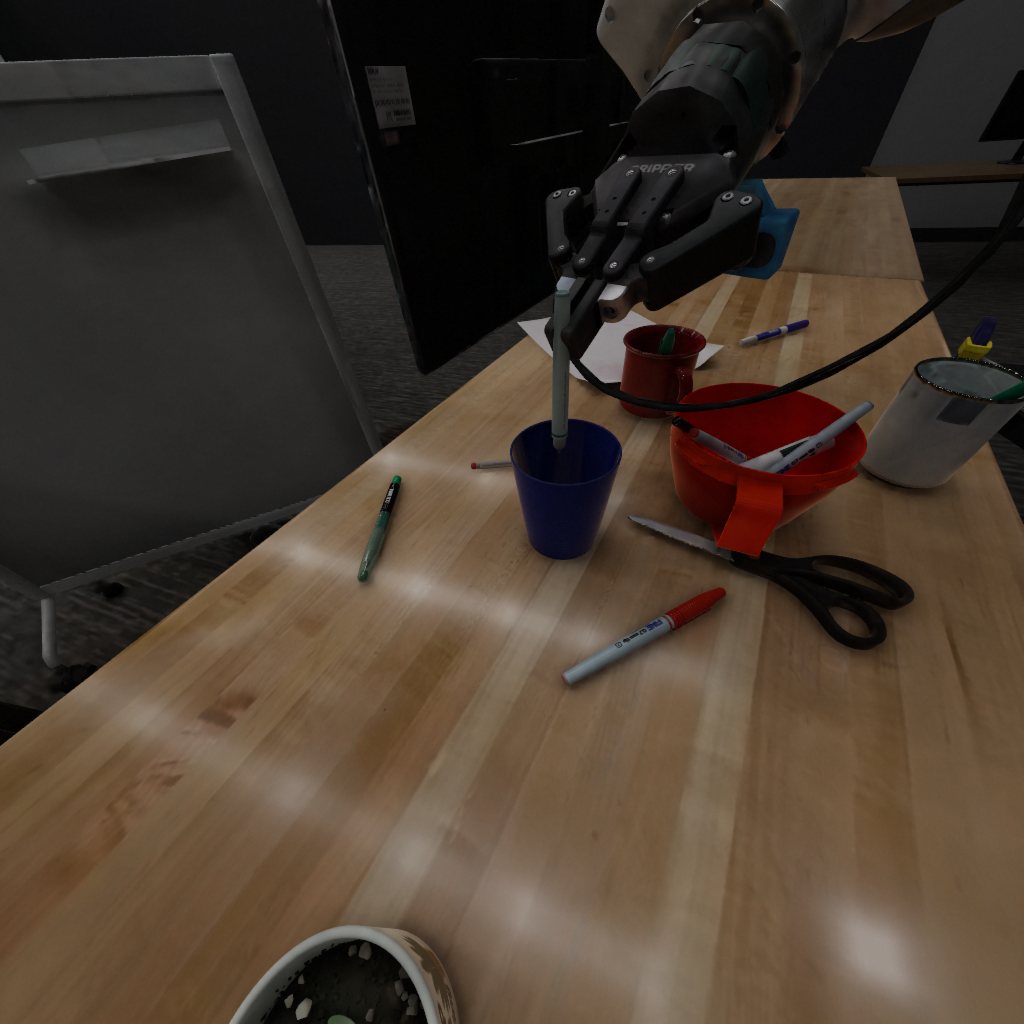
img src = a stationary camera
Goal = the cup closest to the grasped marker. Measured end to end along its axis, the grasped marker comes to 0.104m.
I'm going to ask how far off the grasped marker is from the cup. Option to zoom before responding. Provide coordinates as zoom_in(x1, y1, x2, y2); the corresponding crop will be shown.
zoom_in(450, 370, 660, 580)
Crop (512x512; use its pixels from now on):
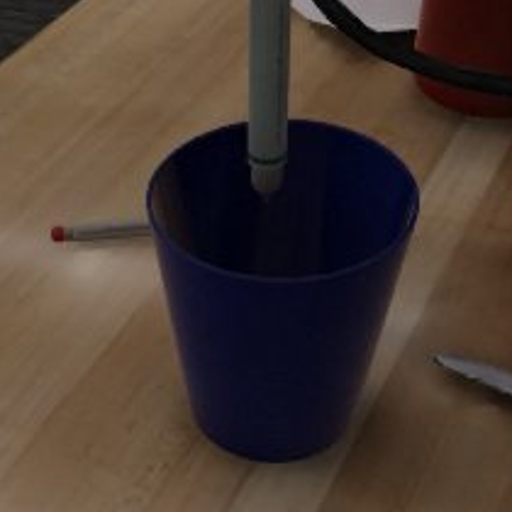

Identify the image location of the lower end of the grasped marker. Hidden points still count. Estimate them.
(266, 203)

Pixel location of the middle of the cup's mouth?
(280, 191)

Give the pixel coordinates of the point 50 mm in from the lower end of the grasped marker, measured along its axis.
(269, 43)

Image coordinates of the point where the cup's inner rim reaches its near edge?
(278, 278)

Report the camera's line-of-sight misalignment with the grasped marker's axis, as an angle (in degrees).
53 degrees

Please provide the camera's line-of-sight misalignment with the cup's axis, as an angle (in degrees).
54 degrees

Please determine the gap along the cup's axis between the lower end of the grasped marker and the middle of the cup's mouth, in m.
0.004 m

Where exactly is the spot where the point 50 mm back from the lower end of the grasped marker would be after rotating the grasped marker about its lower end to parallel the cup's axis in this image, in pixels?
(270, 43)

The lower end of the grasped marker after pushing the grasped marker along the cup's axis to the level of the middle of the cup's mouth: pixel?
(265, 213)

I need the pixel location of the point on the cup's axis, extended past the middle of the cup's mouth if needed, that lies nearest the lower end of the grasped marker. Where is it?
(280, 181)

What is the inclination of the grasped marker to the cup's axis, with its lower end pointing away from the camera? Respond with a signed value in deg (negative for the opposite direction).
0

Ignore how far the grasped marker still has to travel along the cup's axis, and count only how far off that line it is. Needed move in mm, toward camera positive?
-11 mm

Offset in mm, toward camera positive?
11 mm
